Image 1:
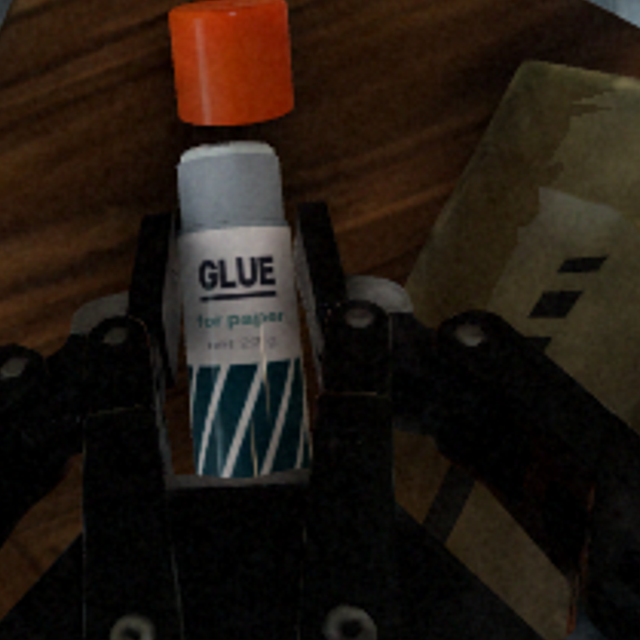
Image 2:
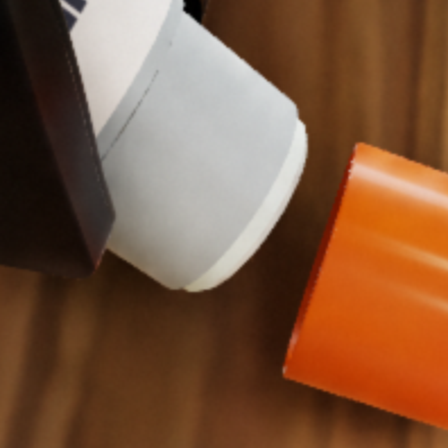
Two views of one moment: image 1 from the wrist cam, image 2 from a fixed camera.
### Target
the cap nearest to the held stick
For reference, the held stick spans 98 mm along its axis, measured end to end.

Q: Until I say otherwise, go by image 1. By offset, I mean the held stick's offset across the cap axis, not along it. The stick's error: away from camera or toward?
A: Toward the camera.

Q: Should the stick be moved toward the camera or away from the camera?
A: away from the camera

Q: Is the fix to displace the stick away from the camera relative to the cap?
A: Yes

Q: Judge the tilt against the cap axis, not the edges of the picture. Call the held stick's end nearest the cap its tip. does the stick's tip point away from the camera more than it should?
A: yes

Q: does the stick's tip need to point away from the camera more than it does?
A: no

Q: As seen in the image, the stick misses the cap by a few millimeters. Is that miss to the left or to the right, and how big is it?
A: To the left, 3 mm

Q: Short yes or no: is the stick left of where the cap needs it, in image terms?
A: Yes
